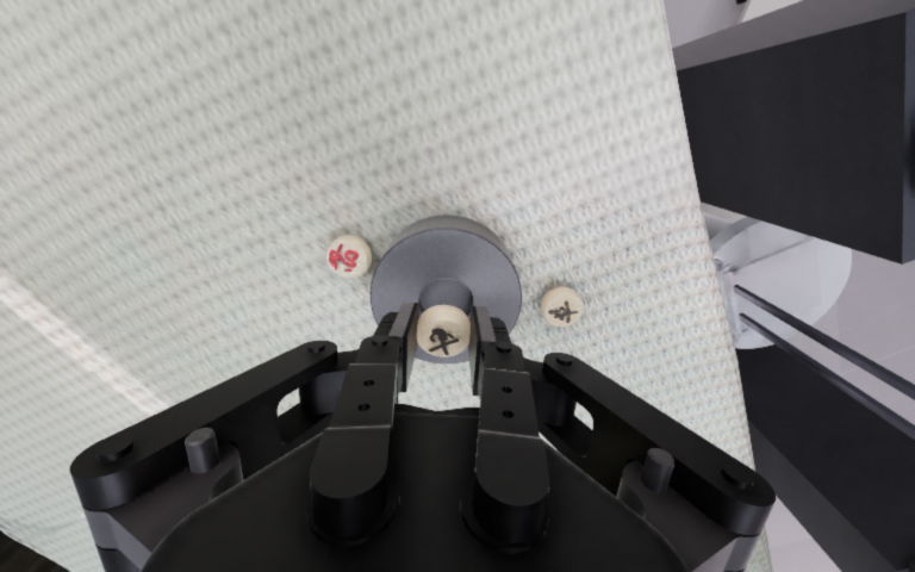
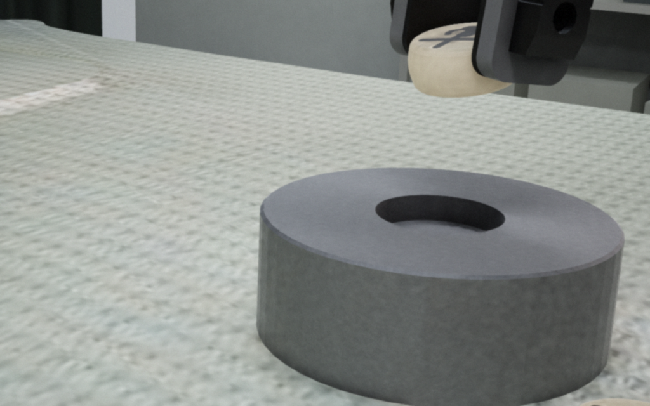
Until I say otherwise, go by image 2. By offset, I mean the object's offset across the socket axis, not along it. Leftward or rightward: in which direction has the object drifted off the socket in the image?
Rightward
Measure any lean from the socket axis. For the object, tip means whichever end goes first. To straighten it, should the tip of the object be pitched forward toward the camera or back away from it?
The tip should be pitched forward toward the camera.
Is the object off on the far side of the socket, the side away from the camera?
Yes
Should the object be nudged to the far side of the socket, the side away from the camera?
No
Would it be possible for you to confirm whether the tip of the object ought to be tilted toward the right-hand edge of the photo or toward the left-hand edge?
It ought to be tilted toward the left-hand edge.
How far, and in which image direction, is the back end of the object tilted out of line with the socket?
10° to the left
